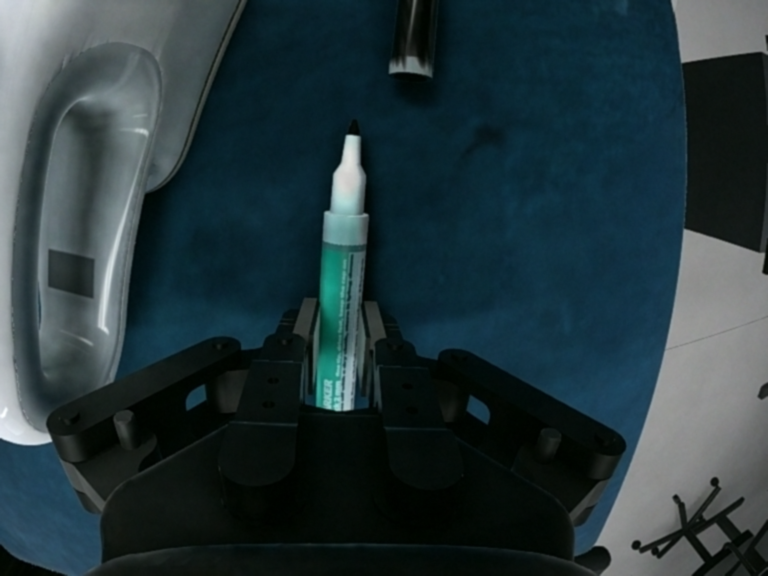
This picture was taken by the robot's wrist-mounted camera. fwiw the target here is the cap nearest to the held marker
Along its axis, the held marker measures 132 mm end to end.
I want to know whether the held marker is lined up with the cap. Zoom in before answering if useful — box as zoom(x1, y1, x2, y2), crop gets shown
zoom(240, 0, 490, 250)
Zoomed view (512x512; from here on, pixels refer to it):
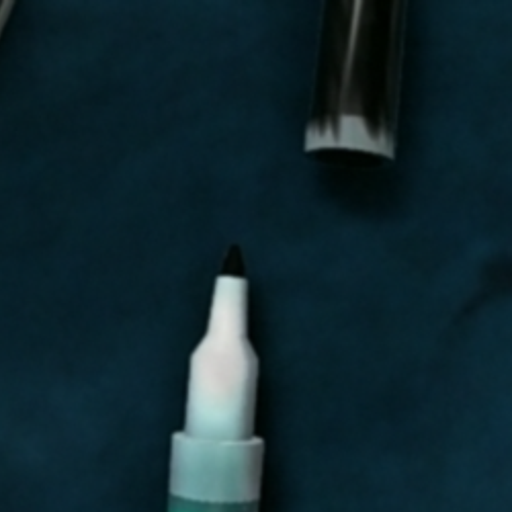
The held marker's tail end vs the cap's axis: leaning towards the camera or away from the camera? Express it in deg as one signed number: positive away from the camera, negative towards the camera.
-1
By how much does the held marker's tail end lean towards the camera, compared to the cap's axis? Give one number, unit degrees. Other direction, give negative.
1
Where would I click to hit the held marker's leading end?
(235, 245)
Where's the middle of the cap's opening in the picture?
(348, 159)
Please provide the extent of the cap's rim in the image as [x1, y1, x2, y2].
[313, 150, 384, 167]
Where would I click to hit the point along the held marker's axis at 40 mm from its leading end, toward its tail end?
(215, 470)
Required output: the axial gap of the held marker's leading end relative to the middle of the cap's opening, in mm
18 mm
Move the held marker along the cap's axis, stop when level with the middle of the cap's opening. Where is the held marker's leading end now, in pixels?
(245, 148)
